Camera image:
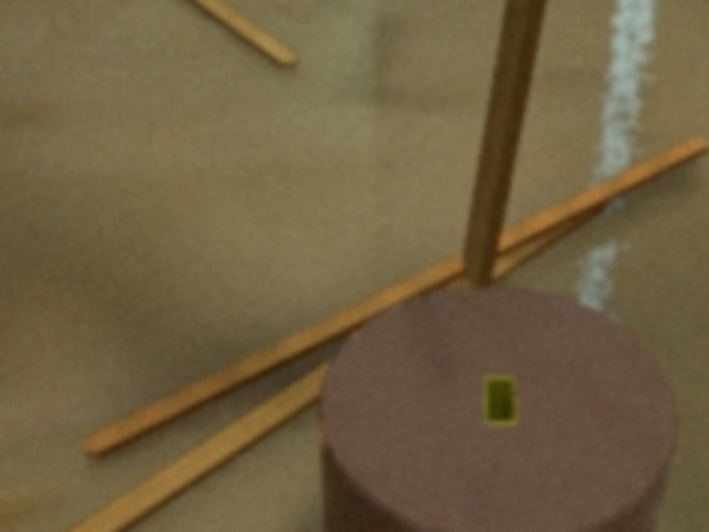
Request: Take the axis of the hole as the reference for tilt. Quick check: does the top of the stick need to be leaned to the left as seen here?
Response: Yes.
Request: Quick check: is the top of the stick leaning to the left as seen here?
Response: No.
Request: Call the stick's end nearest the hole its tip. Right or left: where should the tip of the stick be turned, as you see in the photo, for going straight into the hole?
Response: right
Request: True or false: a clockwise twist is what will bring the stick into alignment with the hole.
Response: True
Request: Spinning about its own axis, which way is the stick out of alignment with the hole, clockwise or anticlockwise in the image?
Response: It's out anticlockwise.
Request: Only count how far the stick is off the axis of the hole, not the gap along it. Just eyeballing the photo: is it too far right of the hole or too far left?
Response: It's too far left.
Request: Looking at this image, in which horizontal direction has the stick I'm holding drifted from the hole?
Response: To the left.
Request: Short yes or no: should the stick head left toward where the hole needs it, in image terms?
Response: No
